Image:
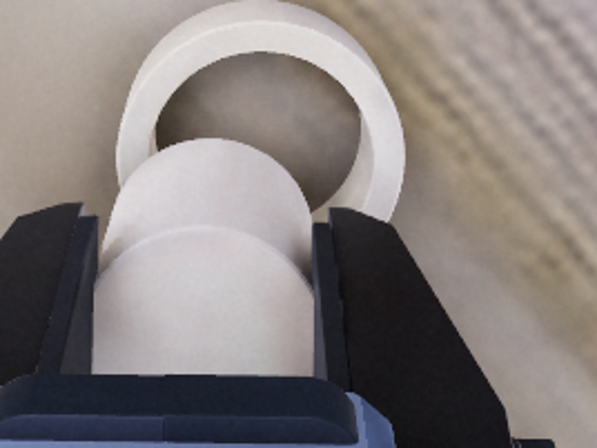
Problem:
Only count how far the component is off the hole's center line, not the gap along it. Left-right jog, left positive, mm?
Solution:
-7.5 mm

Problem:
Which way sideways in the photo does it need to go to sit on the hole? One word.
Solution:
right

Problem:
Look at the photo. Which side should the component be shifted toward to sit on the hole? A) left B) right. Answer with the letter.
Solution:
B

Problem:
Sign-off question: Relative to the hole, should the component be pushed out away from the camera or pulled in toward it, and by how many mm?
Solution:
In toward the camera, 10.3 mm

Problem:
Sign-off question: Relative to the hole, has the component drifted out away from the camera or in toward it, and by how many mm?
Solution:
Out away from the camera, 10.3 mm
